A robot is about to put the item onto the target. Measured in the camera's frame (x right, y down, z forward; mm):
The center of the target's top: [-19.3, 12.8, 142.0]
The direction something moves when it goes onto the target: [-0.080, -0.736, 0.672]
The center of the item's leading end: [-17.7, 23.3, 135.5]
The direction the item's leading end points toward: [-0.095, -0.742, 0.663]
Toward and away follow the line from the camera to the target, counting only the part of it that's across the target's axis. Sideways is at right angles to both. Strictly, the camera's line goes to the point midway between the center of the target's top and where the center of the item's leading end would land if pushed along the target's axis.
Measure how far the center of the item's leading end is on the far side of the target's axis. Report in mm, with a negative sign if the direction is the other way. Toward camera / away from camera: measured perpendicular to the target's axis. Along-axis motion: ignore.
2
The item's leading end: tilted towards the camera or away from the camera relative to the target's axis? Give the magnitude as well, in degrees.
0.5 degrees towards
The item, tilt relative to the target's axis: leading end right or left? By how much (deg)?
0.9 degrees left
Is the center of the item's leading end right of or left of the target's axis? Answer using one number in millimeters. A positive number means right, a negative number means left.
1
